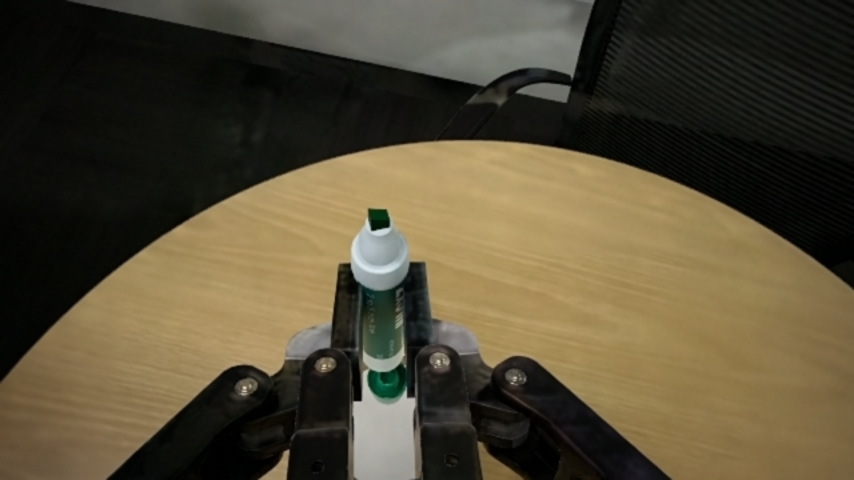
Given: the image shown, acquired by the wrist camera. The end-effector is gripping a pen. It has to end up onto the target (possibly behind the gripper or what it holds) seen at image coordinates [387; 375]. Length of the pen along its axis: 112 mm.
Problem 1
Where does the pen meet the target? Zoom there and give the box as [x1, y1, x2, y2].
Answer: [340, 290, 480, 430]
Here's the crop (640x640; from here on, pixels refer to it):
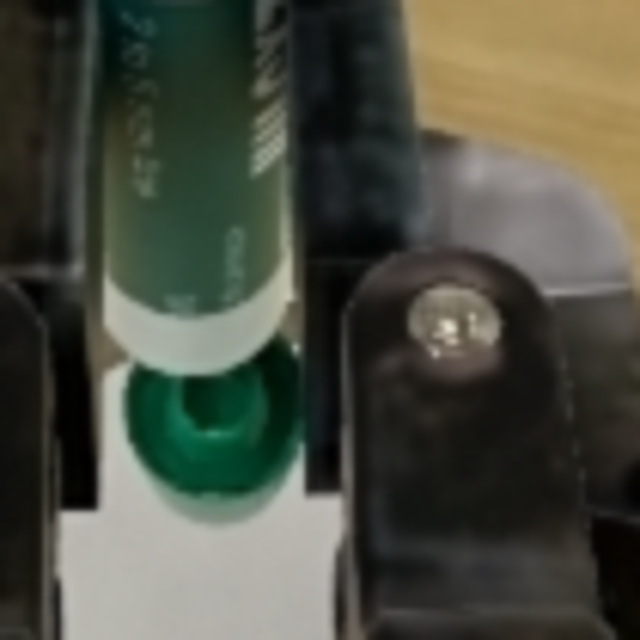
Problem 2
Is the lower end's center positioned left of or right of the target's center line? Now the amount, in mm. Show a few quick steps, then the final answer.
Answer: Lower end at (193, 281), target at (216, 390)
Gap along the axis ≈ 14.4 mm
Pushed straight on, it lands at (194, 321)
Its miss has a component of 24.4 px left
Scale that way ≈ 10.18 px/mm
Offset = 24.4 / 10.18 = 2.4 mm
So: 2.4 mm left
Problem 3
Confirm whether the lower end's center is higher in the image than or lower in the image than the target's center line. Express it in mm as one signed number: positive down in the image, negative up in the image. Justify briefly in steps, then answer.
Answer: Lower end at (193, 281), target at (216, 390)
Gap along the axis ≈ 14.4 mm
Pushed straight on, it lands at (194, 321)
Its miss has a component of 69.4 px up in the image
Scale that way ≈ 10.22 px/mm
Offset = 69.4 / 10.22 = 6.8 mm
So: -6.8
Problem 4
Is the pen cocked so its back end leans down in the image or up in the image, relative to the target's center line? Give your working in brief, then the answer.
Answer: Lower end at (193, 281)
50 mm back along its center line: (188, 75)
If it were straight, that would be at (186, 103)
The difference has a component of 28.3 px up in the image
At about 12.53 px/mm, that's 28.3 / 12.53 = 2.3 mm
Its back end leans asin(2.3 / 50) = 3° that way, so its lower end points down in the image
So: Up
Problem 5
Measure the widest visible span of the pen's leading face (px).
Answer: 195
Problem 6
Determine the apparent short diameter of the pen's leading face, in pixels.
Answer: 188
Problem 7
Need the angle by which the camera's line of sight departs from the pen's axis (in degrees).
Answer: 18
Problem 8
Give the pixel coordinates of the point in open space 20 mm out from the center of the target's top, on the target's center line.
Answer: (216, 339)
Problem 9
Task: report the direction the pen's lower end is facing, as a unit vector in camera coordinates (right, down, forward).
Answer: [-0.06, 0.49, 0.87]
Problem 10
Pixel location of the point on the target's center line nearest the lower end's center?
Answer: (216, 354)
